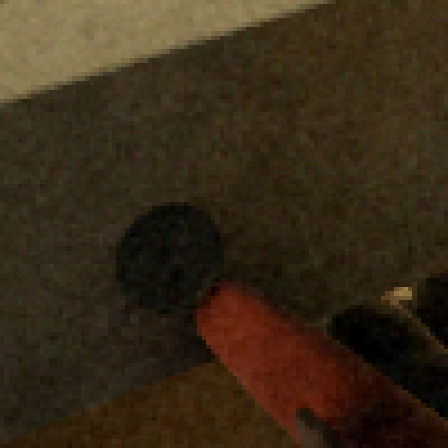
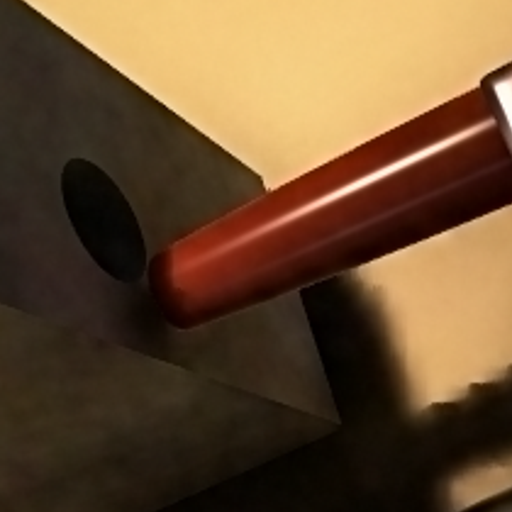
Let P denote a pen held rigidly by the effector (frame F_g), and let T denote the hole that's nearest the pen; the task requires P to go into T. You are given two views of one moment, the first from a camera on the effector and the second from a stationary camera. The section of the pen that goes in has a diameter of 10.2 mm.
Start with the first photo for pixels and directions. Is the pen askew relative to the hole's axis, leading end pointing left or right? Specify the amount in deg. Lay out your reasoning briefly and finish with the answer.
Leading end at x=225, y=311
30 mm back along its center line: x=334, y=402
If it were straight, that would be at x=319, y=404
The difference has a component of 14.8 px right
At about 9.23 px/mm, that's 14.8 / 9.23 = 1.6 mm
Its rear end leans asin(1.6 / 30) = 3° that way, so its leading end points left
Answer: Left, 3°
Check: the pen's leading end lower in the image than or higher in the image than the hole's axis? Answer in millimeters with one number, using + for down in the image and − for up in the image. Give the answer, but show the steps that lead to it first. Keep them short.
Leading end at x=225, y=311, hole at x=170, y=258
Gap along the axis ≈ 1.8 mm
Pushed straight in, it lands at x=220, y=306
Its miss has a component of 54.0 px down in the image
Scale that way ≈ 8.57 px/mm
Offset = 54.0 / 8.57 = 6.3 mm
Answer: 6.3
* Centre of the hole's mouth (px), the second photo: x=105, y=220
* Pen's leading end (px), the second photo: x=166, y=294
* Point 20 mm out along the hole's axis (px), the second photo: x=289, y=122
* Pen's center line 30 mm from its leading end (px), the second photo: x=461, y=160
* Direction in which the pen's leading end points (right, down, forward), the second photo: [-0.88, 0.42, 0.21]
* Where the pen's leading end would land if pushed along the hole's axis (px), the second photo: x=149, y=303
